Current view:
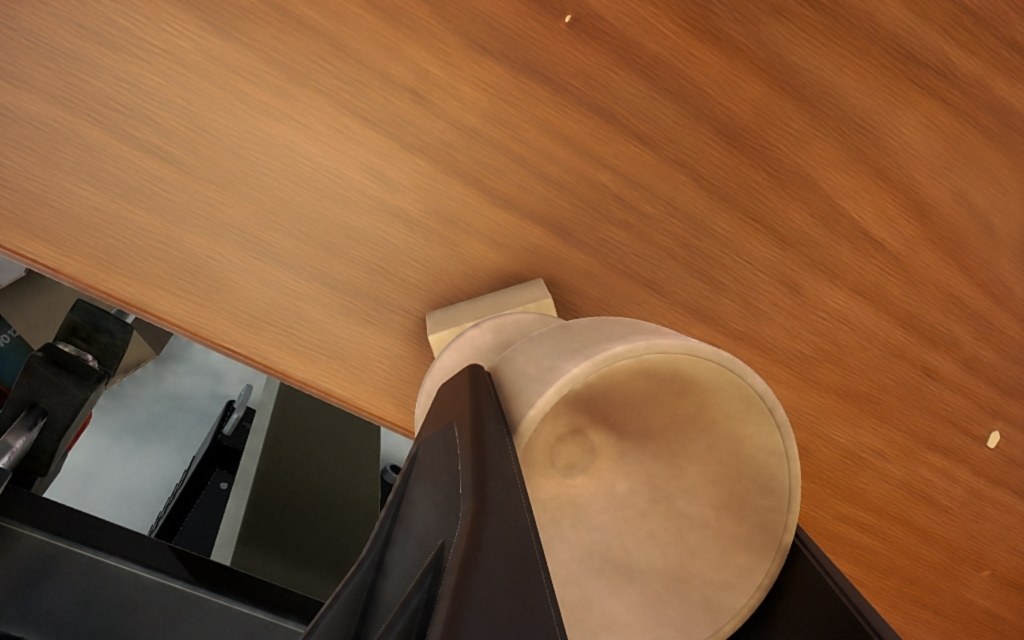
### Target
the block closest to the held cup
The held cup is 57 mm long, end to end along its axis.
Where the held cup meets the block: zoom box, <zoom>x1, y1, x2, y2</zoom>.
<zoom>210, 90, 760, 640</zoom>
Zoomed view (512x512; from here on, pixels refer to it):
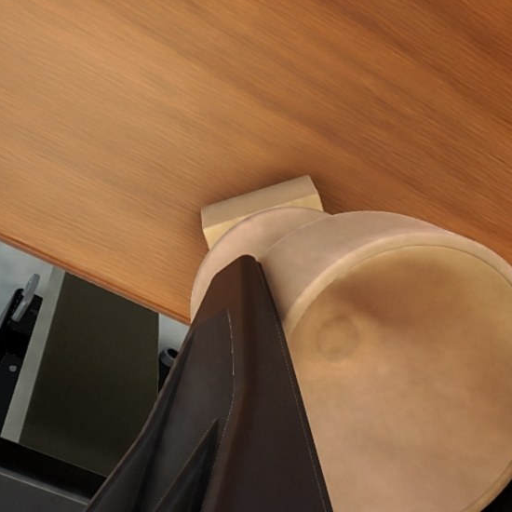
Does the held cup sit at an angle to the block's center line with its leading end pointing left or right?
Left
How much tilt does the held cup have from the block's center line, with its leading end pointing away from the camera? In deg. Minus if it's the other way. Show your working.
Leading end at (285, 302)
50 mm back along its center line: (391, 378)
If it were straight, that would be at (330, 455)
The difference has a component of 45.7 px toward the camera
At about 5.41 px/mm, that's 45.7 / 5.41 = 8.4 mm
Its rear end leans asin(8.4 / 50) = 10° that way, so its leading end points away from the camera
=> 10
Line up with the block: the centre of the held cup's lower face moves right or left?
Right
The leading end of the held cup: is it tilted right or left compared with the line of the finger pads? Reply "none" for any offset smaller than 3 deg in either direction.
none
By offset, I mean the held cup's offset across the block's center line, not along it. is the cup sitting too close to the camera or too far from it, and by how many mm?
too close to the camera, 2.9 mm
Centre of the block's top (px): (276, 263)
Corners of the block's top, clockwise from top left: (201, 228), (319, 192), (347, 294), (236, 329)
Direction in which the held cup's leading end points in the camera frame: [-0.32, -0.12, 0.94]
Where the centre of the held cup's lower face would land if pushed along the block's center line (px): (270, 253)
